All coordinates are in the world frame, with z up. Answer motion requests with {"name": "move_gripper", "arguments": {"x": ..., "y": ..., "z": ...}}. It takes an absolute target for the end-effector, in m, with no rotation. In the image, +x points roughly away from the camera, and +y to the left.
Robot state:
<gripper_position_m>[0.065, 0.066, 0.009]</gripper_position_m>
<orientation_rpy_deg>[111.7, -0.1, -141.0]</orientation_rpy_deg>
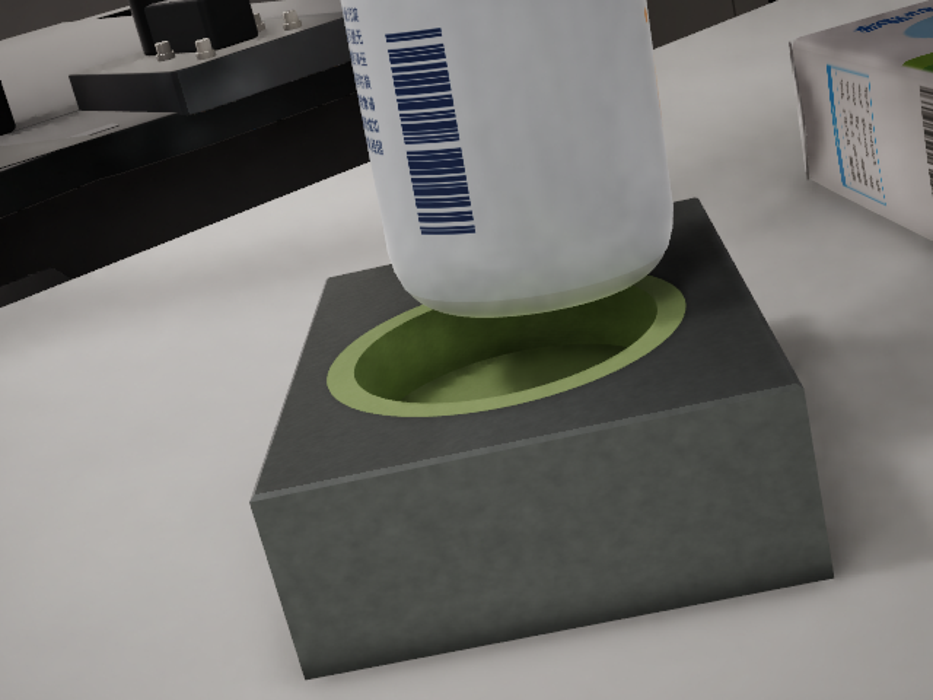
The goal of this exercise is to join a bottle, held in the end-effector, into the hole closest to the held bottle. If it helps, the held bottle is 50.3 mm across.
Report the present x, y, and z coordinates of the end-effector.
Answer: [0.065, 0.066, 0.009]

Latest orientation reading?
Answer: [111.7, -0.1, -141.0]

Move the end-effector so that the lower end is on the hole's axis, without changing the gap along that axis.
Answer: {"name": "move_gripper", "arguments": {"x": 0.051, "y": 0.073, "z": 0.009}}

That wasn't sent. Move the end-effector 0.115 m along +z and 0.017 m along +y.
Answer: {"name": "move_gripper", "arguments": {"x": 0.065, "y": 0.083, "z": 0.124}}
